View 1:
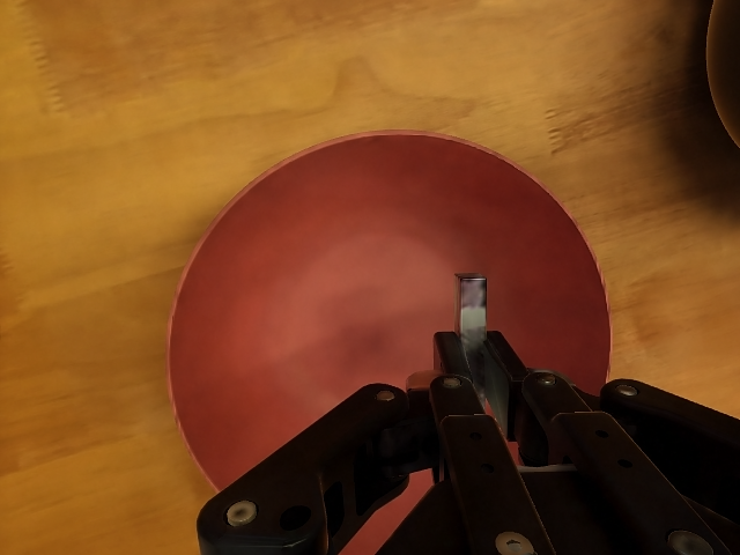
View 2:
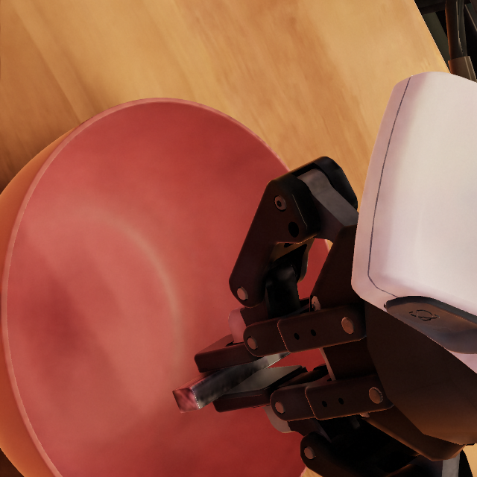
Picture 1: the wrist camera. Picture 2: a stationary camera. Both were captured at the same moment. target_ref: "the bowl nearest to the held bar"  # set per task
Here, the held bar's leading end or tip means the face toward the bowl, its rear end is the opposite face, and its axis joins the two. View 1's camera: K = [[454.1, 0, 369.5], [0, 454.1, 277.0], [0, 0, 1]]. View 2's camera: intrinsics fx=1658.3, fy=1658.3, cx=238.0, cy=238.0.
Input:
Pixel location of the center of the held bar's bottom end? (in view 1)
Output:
(466, 348)

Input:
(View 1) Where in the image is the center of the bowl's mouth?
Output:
(399, 365)

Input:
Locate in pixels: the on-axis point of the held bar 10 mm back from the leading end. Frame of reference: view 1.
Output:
(472, 357)

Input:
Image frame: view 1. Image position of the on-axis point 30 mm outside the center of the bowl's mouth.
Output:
(415, 399)

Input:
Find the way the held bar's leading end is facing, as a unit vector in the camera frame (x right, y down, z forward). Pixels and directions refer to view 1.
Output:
[-0.02, -0.15, 0.99]

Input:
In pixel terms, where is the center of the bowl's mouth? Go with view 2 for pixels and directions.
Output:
(188, 319)

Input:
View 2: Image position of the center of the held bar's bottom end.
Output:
(225, 372)

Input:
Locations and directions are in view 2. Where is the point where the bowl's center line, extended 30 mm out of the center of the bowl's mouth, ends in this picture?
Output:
(242, 313)

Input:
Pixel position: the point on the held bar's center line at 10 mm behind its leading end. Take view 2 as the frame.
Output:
(243, 368)

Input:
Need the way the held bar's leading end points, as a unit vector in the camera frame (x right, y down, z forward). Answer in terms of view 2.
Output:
[-0.67, 0.18, 0.72]

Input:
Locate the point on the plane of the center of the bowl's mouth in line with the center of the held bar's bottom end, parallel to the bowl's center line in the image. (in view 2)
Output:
(220, 372)

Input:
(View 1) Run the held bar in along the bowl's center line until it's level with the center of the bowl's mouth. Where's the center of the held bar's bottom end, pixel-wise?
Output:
(463, 345)

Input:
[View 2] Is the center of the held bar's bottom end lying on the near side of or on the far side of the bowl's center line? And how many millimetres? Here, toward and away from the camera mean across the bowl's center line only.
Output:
Far side, 13.6 mm

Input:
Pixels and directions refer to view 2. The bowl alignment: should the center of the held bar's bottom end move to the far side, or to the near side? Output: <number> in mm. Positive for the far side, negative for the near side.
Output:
-13.6

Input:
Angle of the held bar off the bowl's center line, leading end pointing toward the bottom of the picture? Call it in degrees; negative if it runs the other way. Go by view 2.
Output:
4

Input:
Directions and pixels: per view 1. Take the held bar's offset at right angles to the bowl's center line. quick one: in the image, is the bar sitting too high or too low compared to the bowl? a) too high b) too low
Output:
a
